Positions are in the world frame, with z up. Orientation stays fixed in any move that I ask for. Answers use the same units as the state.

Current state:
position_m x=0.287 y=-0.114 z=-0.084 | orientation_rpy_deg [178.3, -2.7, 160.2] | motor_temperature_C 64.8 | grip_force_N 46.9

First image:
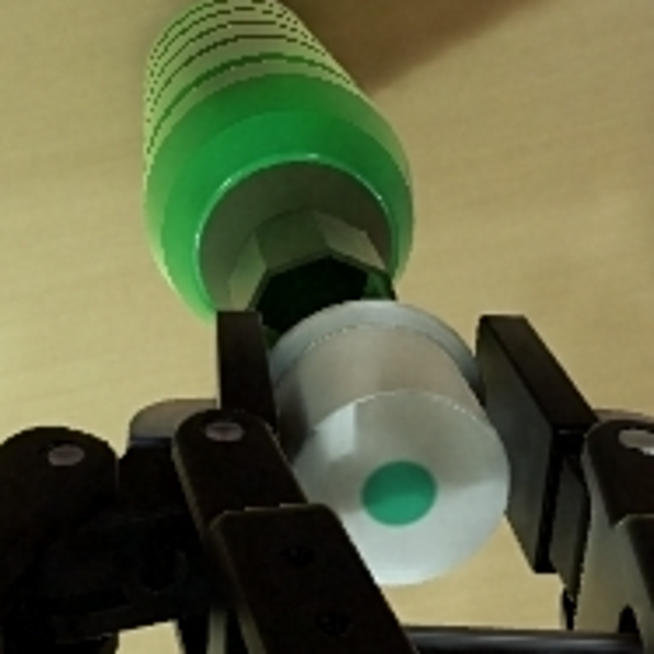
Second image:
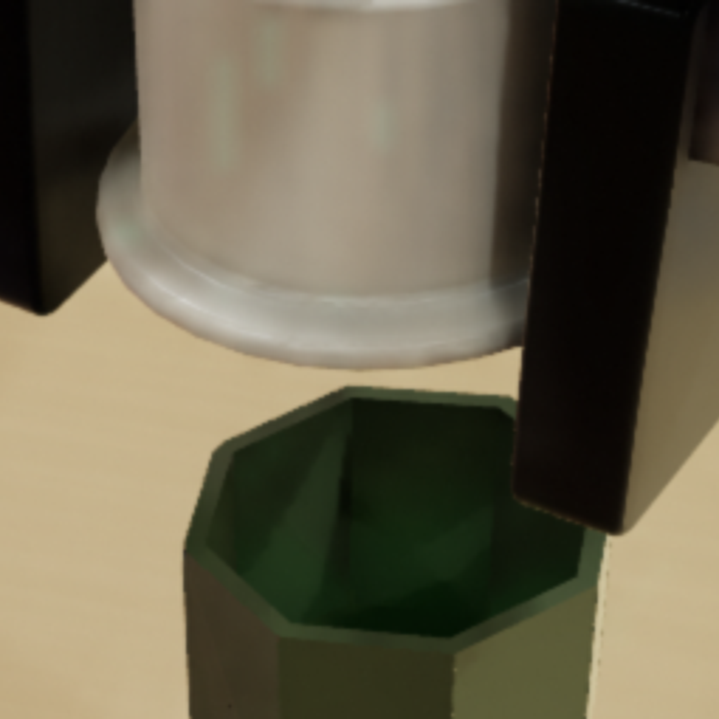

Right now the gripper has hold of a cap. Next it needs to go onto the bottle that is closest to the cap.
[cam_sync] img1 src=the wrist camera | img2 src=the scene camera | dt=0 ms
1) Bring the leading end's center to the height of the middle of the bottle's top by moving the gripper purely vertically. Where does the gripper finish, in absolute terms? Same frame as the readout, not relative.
x=0.287 y=-0.114 z=-0.106

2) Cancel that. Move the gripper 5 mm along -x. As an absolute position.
x=0.282 y=-0.114 z=-0.084

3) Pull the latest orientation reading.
[178.3, -2.7, 160.2]
